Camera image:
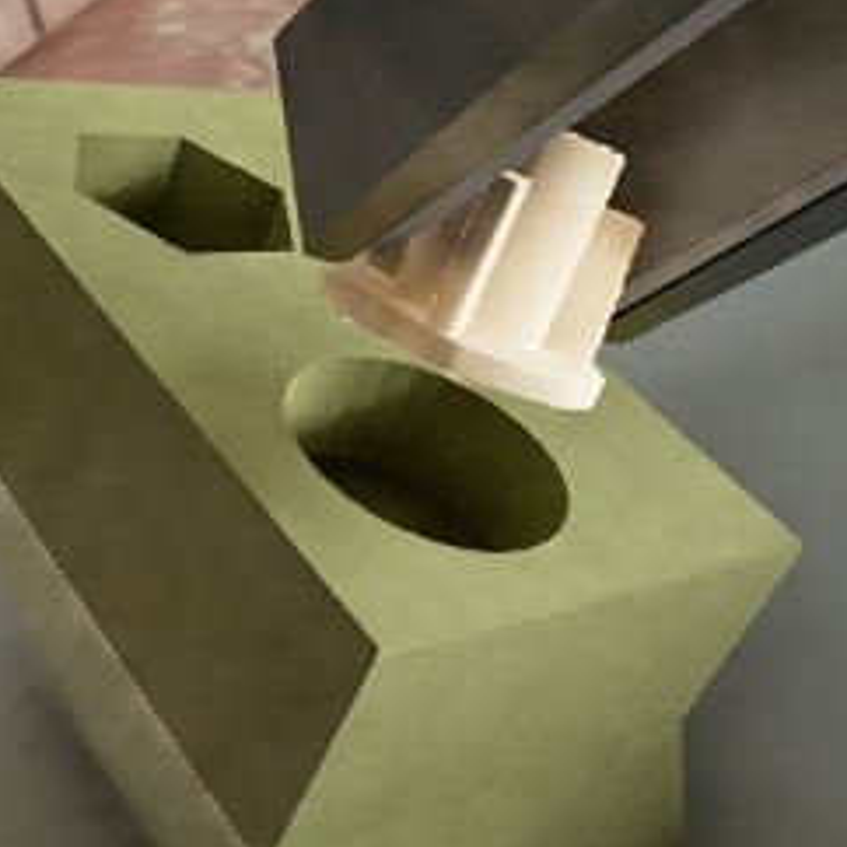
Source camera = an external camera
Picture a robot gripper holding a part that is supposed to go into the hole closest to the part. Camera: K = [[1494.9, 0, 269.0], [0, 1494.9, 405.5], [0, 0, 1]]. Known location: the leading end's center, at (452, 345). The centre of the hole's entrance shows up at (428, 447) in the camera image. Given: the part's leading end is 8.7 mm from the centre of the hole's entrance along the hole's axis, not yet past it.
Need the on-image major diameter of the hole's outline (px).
308 px

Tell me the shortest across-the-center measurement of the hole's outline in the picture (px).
156 px

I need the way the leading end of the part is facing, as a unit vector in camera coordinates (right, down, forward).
[-0.37, 0.89, 0.25]

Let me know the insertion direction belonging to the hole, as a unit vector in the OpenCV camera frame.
[-0.33, 0.79, 0.52]

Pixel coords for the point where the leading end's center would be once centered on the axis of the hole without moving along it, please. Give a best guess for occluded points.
(470, 362)

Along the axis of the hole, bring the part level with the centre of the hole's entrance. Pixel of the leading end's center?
(410, 429)

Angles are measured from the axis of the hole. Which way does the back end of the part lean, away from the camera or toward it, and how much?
Away from the camera, 16.9 degrees.

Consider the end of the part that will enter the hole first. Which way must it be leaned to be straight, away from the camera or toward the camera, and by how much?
Away from the camera, 16.9°

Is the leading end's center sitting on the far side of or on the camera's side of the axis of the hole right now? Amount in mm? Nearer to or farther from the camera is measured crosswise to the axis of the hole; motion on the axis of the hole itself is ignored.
Far side, 1.4 mm

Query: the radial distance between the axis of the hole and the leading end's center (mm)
2.4 mm
